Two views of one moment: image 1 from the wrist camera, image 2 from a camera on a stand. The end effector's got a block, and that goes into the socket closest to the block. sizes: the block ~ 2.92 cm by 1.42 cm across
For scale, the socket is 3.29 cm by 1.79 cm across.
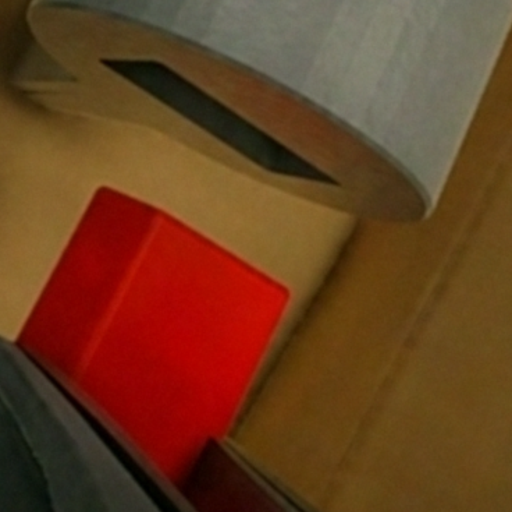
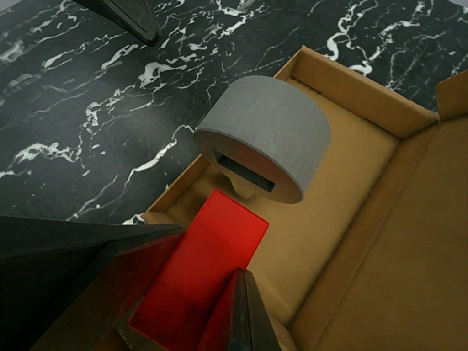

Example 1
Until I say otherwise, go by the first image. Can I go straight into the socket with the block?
No. Turn the block 11.3° anticlockwise, as seen from its tail end. Move the block 4.3 mm to the left and 6.3 mm nearer to the camera. Then guide it straight in.
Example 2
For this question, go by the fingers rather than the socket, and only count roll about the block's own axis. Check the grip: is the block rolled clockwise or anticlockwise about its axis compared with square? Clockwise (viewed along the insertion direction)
clockwise
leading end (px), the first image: (199, 237)
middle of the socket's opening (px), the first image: (219, 122)
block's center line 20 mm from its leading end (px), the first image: (129, 376)
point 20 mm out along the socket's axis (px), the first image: (151, 260)
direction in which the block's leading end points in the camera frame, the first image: [0.46, -0.86, 0.23]
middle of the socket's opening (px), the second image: (243, 172)
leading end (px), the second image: (240, 205)
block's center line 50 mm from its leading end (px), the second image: (177, 310)
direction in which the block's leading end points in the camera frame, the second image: [0.52, -0.82, 0.21]
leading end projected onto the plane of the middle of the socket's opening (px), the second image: (255, 181)
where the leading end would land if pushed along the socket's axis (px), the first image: (244, 145)
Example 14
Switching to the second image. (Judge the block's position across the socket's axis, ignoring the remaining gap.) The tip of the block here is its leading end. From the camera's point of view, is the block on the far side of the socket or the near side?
The far side
